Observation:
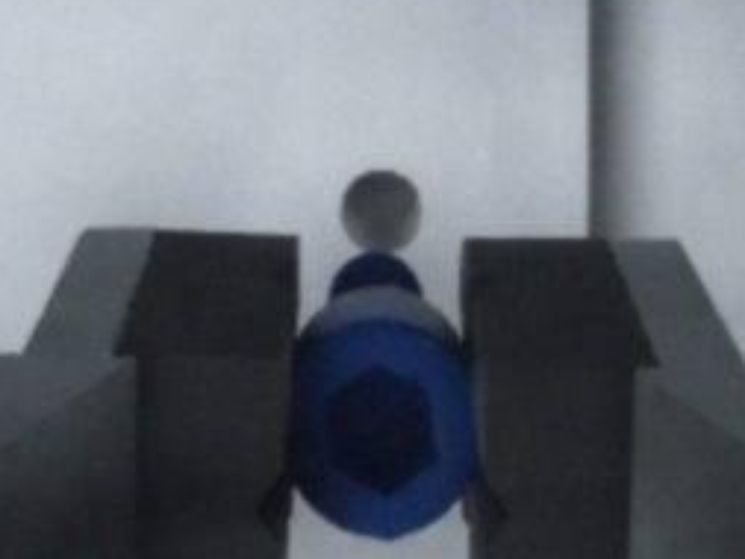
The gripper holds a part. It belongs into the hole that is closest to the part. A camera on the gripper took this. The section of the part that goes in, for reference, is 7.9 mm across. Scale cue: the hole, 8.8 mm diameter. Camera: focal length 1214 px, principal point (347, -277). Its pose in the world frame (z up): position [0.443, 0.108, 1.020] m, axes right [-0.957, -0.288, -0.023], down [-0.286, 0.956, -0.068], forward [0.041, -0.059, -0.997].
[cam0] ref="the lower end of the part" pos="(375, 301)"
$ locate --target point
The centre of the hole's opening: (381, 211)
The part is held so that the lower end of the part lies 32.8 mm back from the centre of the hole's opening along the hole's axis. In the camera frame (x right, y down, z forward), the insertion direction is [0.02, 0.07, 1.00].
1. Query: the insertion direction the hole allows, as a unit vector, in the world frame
[0.00, 0.00, -1.00]

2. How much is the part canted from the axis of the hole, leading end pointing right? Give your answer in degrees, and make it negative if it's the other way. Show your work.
Leading end at (375, 301)
20 mm back along its center line: (379, 384)
If it were straight, that would be at (375, 423)
The difference has a component of 3.9 px right
At about 15.06 px/mm, that's 3.9 / 15.06 = 0.3 mm
Its tail end leans asin(0.3 / 20) = 1° that way, so its leading end points left
Answer: -1

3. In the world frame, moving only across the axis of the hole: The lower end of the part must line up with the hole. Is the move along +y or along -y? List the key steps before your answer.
Move right ≈ 0.7 mm, along [-0.96, -0.30, 0.00]
Move farther from the camera ≈ 3.5 mm, along [-0.30, 0.96, 0.00]
y: 0.7 × -0.3 + 3.5 × 0.96 = 3.2 mm
Answer: +y

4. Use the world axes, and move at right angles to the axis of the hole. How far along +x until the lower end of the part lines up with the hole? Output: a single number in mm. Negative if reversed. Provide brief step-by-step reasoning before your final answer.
Move right ≈ 0.7 mm, along [-0.96, -0.30, 0.00]
Move farther from the camera ≈ 3.5 mm, along [-0.30, 0.96, 0.00]
x: 0.7 × -0.96 + 3.5 × -0.3 = -1.7 mm
Answer: -1.7

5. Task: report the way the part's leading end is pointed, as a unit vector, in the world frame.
[-0.02, 0.12, -0.99]

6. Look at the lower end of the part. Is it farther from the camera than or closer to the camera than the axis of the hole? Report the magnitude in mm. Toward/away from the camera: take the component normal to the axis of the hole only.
3.5 mm closer

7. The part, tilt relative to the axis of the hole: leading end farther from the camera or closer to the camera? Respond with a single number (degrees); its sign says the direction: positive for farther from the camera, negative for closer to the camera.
7

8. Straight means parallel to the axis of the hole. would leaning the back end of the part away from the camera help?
yes
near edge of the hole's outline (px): (381, 170)
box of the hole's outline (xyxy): [342, 170, 422, 252]
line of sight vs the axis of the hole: 18 deg
